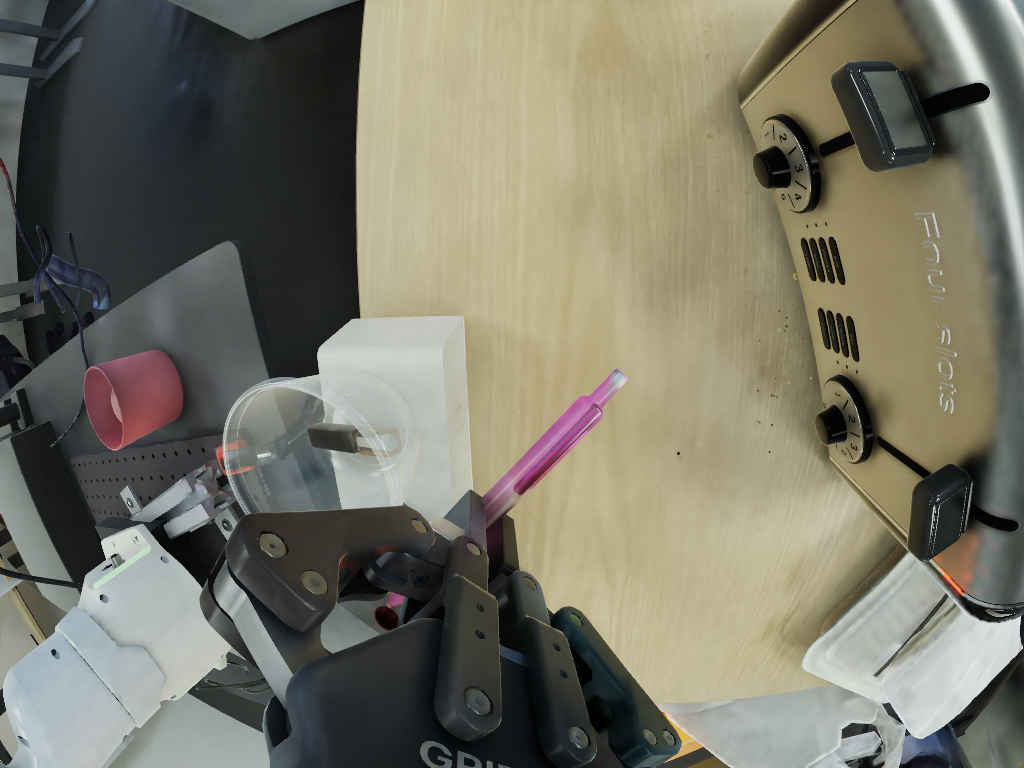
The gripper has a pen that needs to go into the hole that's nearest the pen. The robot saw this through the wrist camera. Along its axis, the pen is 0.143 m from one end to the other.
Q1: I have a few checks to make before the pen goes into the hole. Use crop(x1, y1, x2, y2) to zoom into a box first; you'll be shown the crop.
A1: crop(320, 550, 420, 650)
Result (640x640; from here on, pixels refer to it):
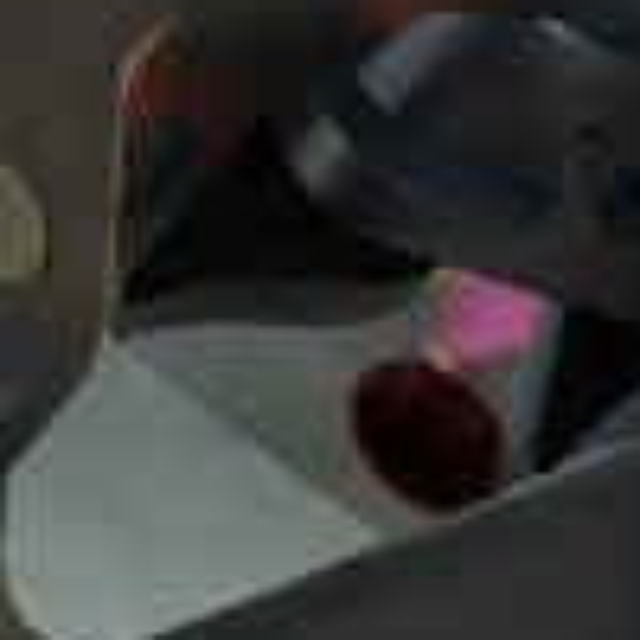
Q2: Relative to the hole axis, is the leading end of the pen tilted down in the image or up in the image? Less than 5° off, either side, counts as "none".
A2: none
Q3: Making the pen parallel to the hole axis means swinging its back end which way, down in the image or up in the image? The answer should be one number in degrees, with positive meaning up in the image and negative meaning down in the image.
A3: -2
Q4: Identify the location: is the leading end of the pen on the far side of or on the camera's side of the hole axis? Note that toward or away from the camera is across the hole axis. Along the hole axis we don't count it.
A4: Far side
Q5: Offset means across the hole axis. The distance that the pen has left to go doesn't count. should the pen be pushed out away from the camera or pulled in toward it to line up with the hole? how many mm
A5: pulled in toward the camera, 3 mm
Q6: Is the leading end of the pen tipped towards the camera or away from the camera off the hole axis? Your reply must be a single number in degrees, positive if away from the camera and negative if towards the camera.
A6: -5
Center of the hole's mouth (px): (432, 438)
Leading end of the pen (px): (440, 355)
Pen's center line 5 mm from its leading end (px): (476, 323)
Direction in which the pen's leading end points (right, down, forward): [-0.65, 0.72, 0.23]
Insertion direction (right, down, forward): [-0.65, 0.70, 0.31]
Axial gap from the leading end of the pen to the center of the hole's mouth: 3 mm
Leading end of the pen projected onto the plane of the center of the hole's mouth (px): (417, 374)
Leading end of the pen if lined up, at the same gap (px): (455, 420)
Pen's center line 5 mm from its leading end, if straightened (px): (474, 327)
